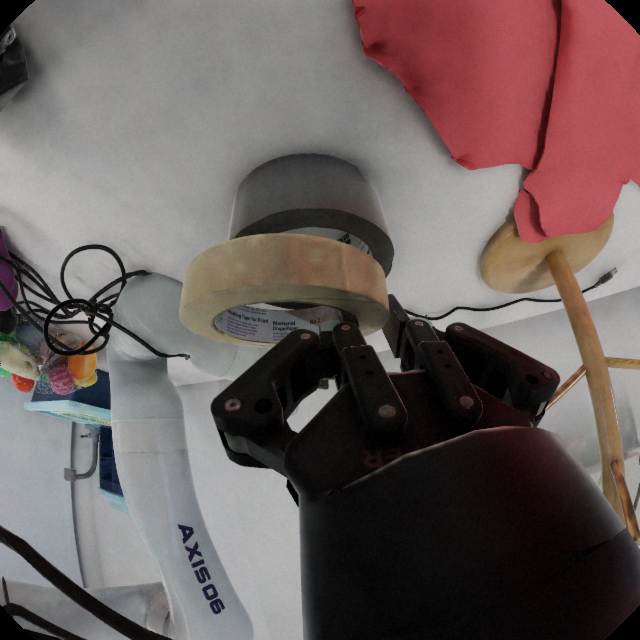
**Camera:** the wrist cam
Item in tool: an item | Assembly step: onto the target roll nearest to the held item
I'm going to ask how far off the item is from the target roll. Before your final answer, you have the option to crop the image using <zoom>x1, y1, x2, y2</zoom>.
<zoom>150, 100, 490, 440</zoom>
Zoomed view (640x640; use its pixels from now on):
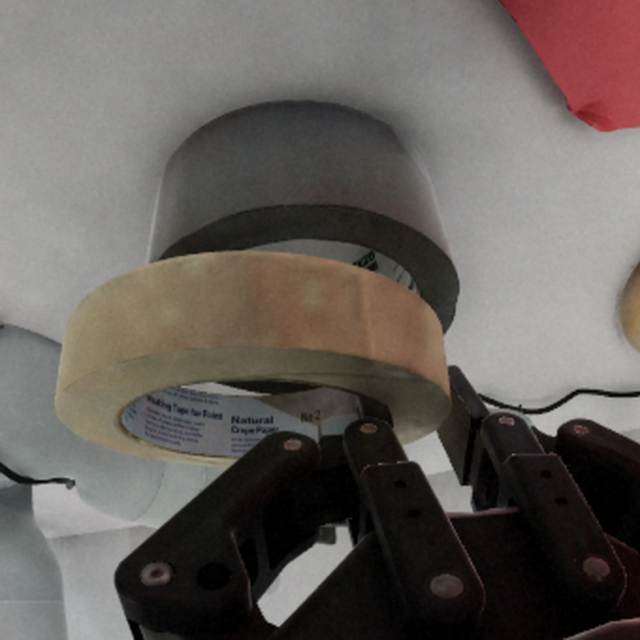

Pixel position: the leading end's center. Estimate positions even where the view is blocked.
(253, 352)

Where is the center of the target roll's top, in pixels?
(301, 321)

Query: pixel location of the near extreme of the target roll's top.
(305, 202)

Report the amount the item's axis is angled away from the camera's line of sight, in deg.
66 deg

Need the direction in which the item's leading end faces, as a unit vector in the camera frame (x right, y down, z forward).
[-0.04, -0.96, 0.29]

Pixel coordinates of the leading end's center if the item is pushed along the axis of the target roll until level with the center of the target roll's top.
(253, 326)

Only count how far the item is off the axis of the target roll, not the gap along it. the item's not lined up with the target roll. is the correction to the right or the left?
to the right

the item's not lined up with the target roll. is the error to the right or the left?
to the left

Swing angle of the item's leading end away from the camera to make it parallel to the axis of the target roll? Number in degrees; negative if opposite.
8

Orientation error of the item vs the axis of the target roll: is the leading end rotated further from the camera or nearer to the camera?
nearer

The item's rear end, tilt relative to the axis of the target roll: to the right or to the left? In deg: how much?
left, 1 deg

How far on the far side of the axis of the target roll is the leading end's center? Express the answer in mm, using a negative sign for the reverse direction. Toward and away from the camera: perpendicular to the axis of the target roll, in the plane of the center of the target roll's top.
1.5
